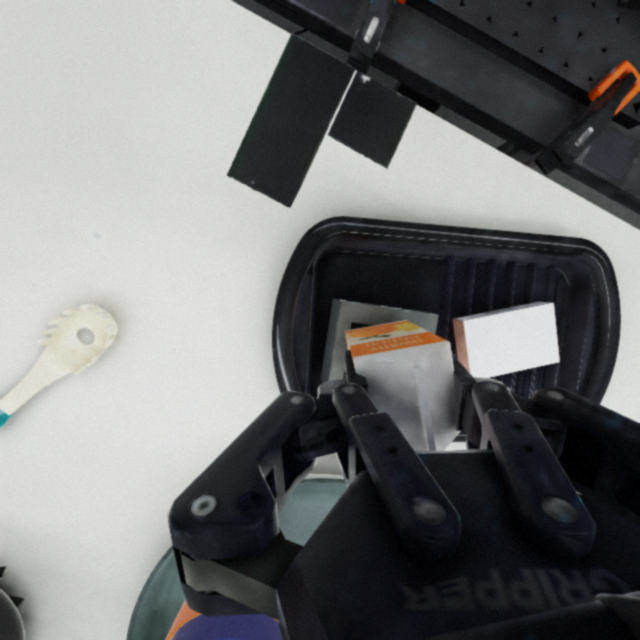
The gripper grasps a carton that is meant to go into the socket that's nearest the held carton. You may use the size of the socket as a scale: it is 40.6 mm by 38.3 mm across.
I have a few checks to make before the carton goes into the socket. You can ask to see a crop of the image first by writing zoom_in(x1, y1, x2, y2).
zoom_in(290, 180, 580, 470)
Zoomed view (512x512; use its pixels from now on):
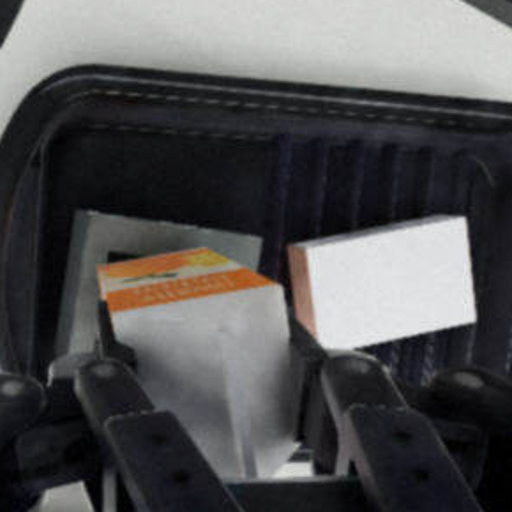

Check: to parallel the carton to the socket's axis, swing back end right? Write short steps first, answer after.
Leading end at (159, 306)
50 mm back along its center line: (186, 344)
If it were straight, that would be at (211, 342)
The difference has a component of 24.7 px left
At about 3.51 px/mm, that's 24.7 / 3.51 = 7.0 mm
Its back end leans asin(7.0 / 50) = 8° that way, so its leading end points right
=> Yes

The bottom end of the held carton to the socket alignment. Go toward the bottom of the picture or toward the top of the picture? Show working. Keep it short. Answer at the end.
Leading end at (159, 306), socket at (153, 308)
Gap along the axis ≈ 8.3 mm
Pushed straight in, it lands at (152, 302)
Its miss has a component of 6.5 px toward the top of the picture
Scale that way ≈ 2.66 px/mm
Offset = 6.5 / 2.66 = 2.4 mm
=> Down

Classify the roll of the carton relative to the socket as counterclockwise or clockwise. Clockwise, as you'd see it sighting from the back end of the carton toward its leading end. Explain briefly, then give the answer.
Across its leading end, its midline runs from (104, 316) to (213, 297)
Matched to the socket, that would run from (104, 298) to (213, 315)
So it's rolled about 19° counterclockwise
=> Counterclockwise

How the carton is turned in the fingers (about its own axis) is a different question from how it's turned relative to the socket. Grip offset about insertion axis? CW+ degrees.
-9°

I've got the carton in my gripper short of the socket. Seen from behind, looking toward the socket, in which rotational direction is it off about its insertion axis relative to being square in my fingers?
Counter-clockwise

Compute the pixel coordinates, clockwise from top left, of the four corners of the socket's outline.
(108, 250), (213, 265), (197, 365), (92, 353)

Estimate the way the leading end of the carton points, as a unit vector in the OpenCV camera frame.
[0.03, -0.11, 0.99]
